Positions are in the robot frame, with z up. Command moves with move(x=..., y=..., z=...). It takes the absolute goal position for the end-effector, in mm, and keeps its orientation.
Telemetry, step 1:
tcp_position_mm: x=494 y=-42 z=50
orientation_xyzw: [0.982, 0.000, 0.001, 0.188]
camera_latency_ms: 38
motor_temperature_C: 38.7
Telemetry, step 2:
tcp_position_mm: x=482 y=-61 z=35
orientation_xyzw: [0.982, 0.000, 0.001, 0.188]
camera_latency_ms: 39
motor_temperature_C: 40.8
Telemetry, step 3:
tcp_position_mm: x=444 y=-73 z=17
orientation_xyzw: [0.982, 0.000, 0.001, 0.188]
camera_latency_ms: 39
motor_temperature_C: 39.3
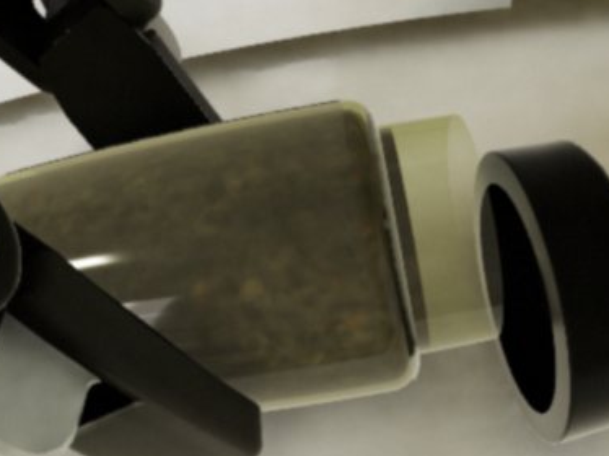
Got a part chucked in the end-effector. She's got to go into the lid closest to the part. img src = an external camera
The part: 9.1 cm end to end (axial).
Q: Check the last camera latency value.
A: 39 ms
